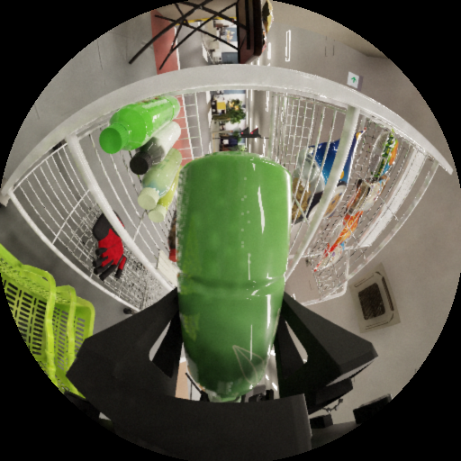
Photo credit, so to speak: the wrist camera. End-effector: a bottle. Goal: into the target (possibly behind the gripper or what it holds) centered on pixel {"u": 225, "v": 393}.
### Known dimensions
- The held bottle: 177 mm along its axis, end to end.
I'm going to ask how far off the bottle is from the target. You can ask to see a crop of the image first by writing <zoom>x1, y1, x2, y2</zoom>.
<zoom>160, 300, 300, 440</zoom>
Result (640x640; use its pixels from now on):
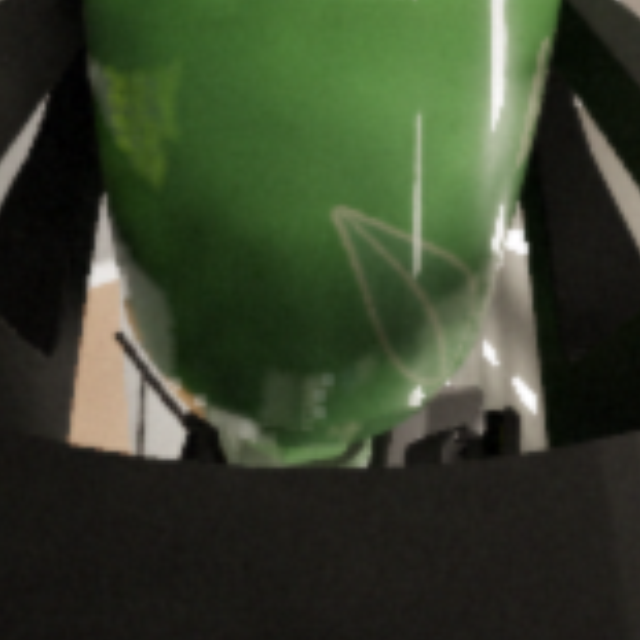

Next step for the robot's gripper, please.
Tilt the bottle's rear end 4.0° to the left and 9.9° away from the viewer, pivoting on its leading end. Then guide it straight in.

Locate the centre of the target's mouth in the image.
[299, 428]

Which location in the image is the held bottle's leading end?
[298, 413]

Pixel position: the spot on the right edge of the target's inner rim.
[369, 420]

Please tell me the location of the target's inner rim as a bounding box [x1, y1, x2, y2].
[229, 384, 369, 477]

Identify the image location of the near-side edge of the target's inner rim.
[305, 477]

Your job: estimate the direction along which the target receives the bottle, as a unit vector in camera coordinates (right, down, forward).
[0.05, 0.99, -0.09]

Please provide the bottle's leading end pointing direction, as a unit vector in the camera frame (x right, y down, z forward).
[-0.04, 1.00, 0.07]

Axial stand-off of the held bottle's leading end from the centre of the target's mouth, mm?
5.8 mm

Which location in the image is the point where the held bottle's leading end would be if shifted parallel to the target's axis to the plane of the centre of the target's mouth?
[300, 428]

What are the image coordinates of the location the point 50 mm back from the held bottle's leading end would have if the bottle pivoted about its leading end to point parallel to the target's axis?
[280, 243]
